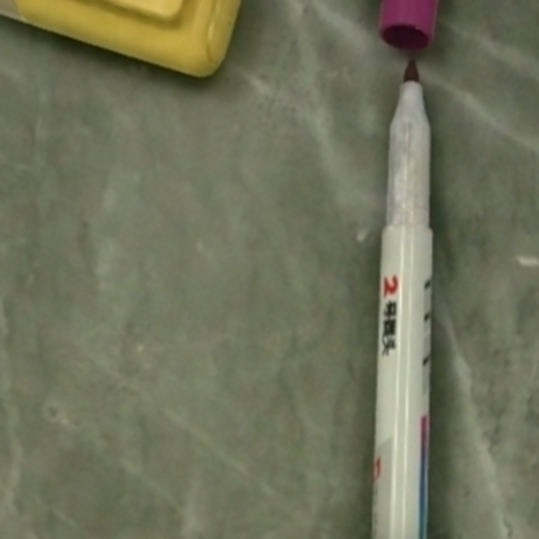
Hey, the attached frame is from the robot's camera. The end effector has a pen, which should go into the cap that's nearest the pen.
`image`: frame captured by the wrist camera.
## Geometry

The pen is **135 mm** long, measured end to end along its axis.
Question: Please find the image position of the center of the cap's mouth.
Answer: (405, 37)
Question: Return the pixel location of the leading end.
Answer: (411, 60)
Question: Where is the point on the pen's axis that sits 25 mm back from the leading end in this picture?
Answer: (408, 182)
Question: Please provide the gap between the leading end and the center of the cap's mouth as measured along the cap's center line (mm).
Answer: 3.4
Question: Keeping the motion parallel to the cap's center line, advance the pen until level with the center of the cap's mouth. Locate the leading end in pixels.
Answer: (413, 42)
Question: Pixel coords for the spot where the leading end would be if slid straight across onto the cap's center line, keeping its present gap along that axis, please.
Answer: (403, 55)
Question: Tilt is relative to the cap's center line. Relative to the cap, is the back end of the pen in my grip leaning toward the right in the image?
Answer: Yes
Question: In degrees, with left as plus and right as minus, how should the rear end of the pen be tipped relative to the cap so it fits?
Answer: +4.5°
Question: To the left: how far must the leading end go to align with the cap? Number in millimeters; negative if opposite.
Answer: 1.7
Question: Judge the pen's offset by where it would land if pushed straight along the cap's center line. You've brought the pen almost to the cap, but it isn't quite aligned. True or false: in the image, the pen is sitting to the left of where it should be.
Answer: False
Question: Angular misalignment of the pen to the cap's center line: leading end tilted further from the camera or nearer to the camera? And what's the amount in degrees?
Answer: 6.7 deg further
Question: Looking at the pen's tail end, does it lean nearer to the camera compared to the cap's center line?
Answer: Yes
